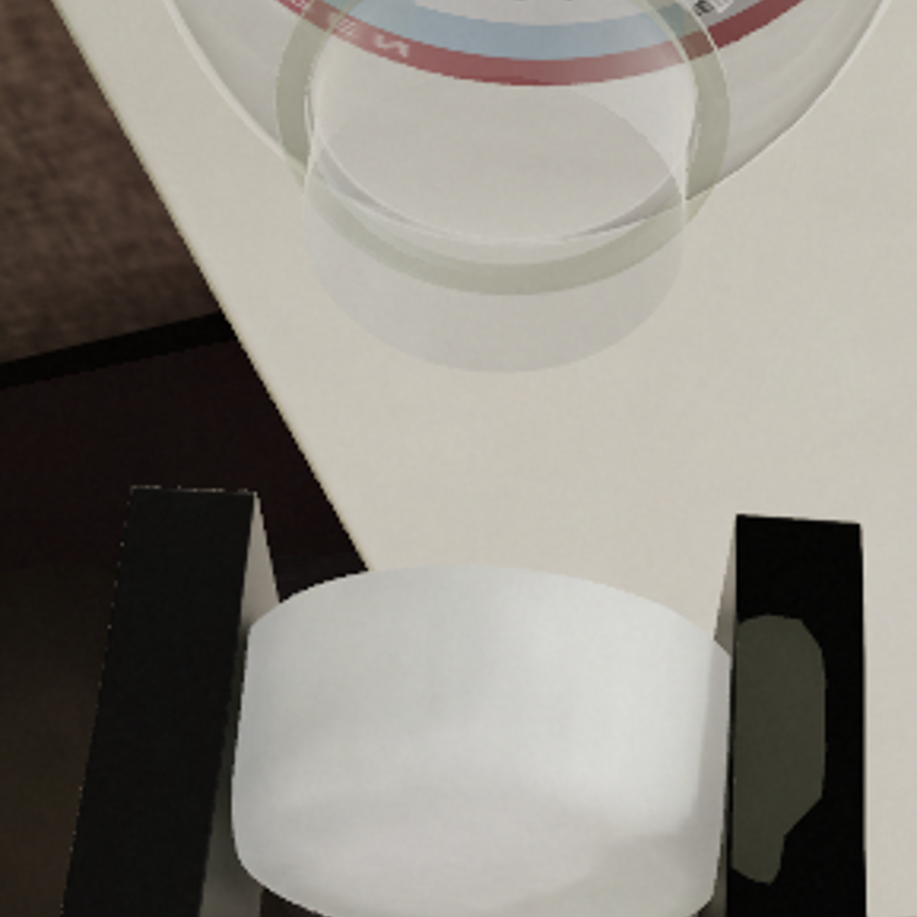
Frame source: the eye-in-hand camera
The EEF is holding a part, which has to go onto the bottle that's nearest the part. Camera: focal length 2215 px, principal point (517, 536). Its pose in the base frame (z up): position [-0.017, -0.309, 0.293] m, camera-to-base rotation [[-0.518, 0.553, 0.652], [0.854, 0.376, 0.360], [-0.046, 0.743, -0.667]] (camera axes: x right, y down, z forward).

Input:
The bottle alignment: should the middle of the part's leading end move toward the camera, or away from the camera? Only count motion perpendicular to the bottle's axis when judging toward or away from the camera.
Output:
Toward
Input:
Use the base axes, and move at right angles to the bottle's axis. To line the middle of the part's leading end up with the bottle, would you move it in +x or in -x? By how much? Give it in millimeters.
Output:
-x, 11.6 mm
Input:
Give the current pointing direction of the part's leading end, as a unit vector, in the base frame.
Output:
[-0.22, -0.10, -0.97]
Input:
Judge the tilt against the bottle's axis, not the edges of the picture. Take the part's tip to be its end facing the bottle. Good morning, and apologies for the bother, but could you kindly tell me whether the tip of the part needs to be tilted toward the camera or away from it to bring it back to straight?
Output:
Away
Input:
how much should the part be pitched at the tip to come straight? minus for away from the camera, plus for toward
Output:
-14°
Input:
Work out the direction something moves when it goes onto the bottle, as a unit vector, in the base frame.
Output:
[0.00, 0.00, -1.00]
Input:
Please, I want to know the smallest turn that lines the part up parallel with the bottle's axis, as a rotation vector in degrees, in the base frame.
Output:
[6, -12, 0]
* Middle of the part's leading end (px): (492, 678)
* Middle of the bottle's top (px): (493, 233)
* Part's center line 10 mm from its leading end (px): (478, 846)
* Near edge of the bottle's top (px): (504, 73)
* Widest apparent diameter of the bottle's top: 388 px
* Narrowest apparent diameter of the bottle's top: 296 px
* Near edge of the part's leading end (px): (501, 562)
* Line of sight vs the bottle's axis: 40°
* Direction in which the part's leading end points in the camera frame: [0.07, -0.88, 0.47]
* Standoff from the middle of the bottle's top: 21.6 mm
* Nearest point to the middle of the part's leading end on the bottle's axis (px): (471, 507)
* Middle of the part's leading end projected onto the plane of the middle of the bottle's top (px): (510, 407)
